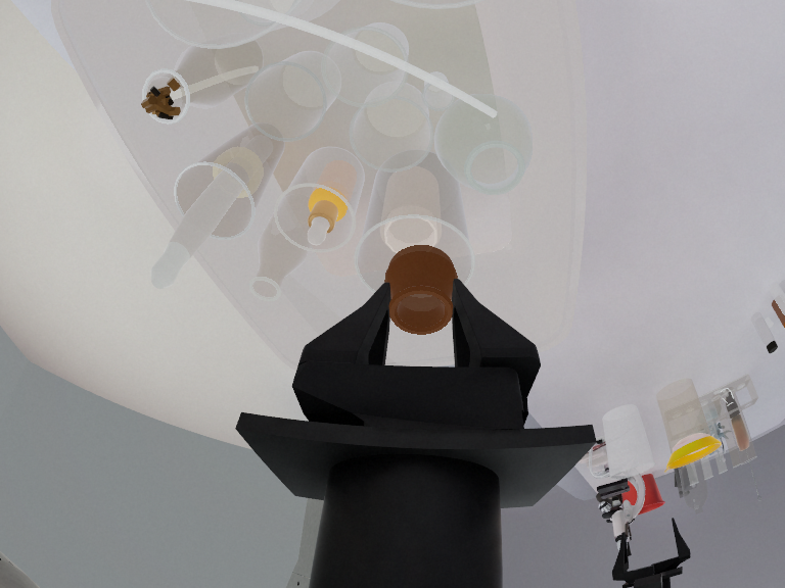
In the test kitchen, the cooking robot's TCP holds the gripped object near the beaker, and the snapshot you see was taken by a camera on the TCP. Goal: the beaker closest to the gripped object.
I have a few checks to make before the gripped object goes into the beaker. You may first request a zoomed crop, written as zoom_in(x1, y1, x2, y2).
zoom_in(280, 150, 510, 380)
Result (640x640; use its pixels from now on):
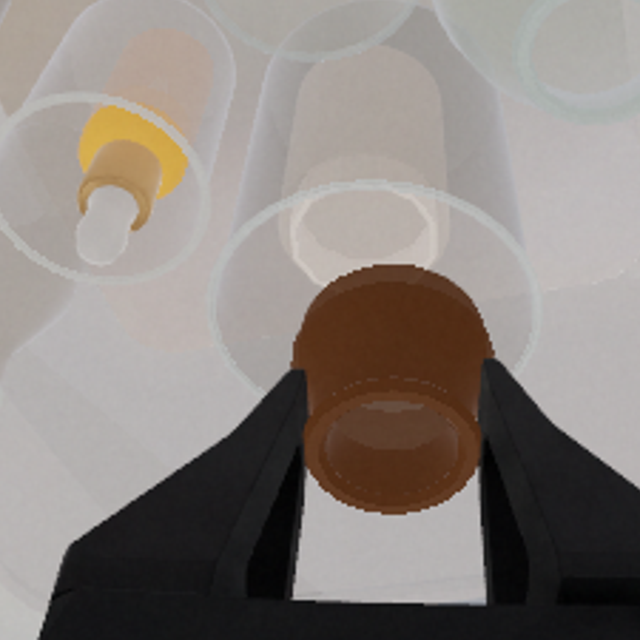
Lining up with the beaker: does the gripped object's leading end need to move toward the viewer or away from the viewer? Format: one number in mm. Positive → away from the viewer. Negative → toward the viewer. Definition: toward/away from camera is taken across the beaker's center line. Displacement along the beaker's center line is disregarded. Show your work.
Leading end at (392, 342), beaker at (374, 324)
Gap along the axis ≈ 5.6 mm
Pushed straight in, it lands at (393, 323)
Its miss has a component of 0.9 px toward the viewer
Scale that way ≈ 3.5 px/mm
Offset = 0.9 / 3.5 = 0.3 mm
Final answer: 0.3
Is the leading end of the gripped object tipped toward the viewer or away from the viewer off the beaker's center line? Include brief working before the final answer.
Leading end at (392, 342)
30 mm back along its center line: (392, 441)
If it were straight, that would be at (391, 452)
The difference has a component of 10.5 px toward the viewer
At about 3.51 px/mm, that's 10.5 / 3.51 = 3.0 mm
Its back end leans asin(3.0 / 30) = 6° that way, so its leading end points away from the viewer
Final answer: away
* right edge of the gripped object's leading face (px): (485, 344)
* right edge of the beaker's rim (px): (534, 328)
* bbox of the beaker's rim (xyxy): [214, 191, 534, 430]
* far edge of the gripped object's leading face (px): (390, 411)
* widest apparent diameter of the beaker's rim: 320 px
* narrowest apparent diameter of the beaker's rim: 238 px
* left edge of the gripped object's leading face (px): (300, 340)
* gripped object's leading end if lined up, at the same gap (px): (373, 342)
